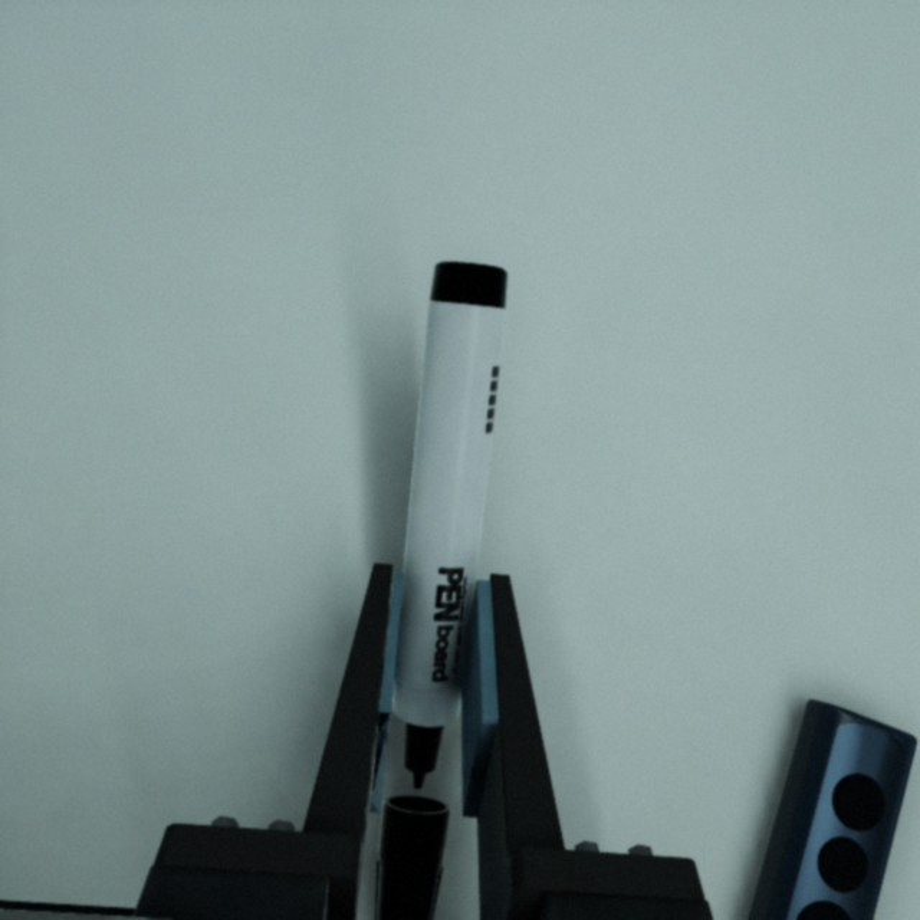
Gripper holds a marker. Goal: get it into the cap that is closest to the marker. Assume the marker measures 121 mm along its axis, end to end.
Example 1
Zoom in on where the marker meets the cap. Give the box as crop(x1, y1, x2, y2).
crop(340, 670, 510, 840)
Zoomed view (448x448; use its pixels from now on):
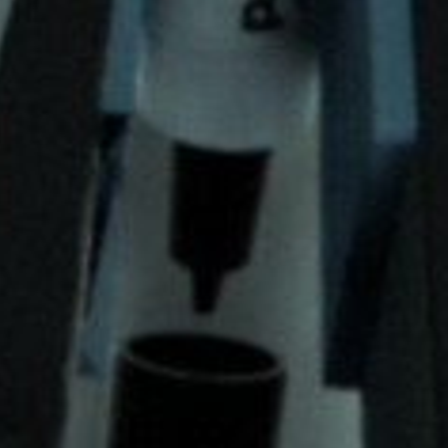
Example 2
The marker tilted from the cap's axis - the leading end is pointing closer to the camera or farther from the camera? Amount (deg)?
Farther, 20 deg
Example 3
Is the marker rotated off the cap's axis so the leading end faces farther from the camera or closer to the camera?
Farther
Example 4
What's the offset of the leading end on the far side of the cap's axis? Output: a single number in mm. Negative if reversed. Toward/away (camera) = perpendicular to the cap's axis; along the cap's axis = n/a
0
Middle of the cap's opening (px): x=201, y=354
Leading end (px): x=203, y=308
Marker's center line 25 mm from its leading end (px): x=230, y=51
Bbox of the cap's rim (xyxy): [127, 333, 276, 377]
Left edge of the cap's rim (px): x=127, y=345
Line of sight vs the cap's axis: 76 deg
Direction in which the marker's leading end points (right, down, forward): [-0.10, 0.98, 0.18]
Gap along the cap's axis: 4 mm
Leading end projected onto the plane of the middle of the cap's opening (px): x=198, y=354
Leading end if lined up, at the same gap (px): x=207, y=308
